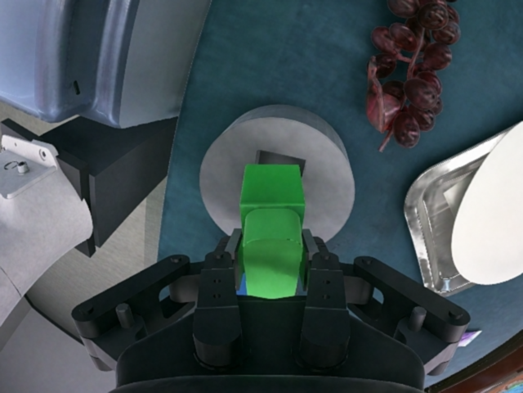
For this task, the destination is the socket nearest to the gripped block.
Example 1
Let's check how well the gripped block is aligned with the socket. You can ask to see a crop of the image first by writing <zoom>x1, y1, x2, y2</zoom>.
<zoom>170, 100, 380, 310</zoom>
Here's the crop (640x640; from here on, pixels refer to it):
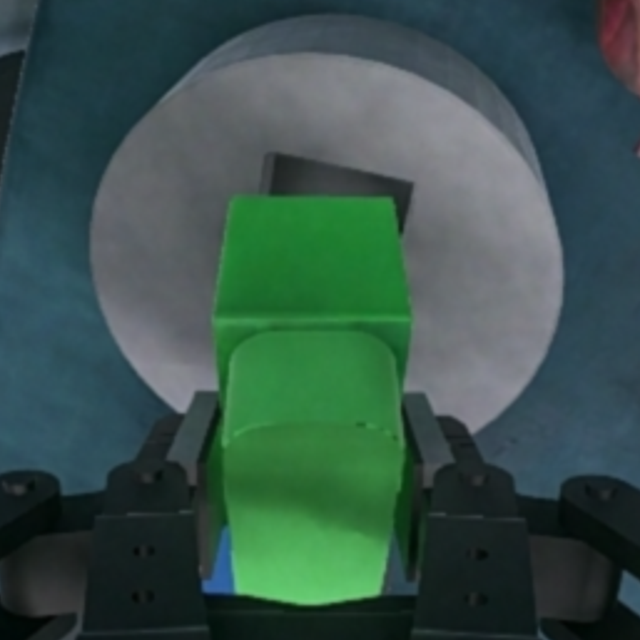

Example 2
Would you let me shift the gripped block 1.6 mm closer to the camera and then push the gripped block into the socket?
No. That move goes the wrong way. Tilt the gripped block's tail end 10° left and 5° closer to the camera, pivoting on its leading end. Twist it 8° clockwise, as seen from its tail end. Move the gripped block 1.6 mm farther from the camera. Then push it straight in.
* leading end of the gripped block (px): (310, 318)
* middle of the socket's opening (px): (317, 294)
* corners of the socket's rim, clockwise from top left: (264, 150), (421, 183), (361, 413), (232, 384)
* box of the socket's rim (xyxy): [232, 150, 421, 413]
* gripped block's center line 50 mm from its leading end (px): (310, 506)
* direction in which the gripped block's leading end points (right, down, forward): [0.03, -0.64, 0.77]
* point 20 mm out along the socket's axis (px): (304, 343)
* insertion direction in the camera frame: [0.18, -0.53, 0.83]
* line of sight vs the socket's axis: 33°
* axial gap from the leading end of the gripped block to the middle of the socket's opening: 12.7 mm
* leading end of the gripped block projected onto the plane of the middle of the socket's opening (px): (318, 288)
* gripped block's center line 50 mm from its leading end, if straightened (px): (265, 480)
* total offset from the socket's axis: 1.6 mm
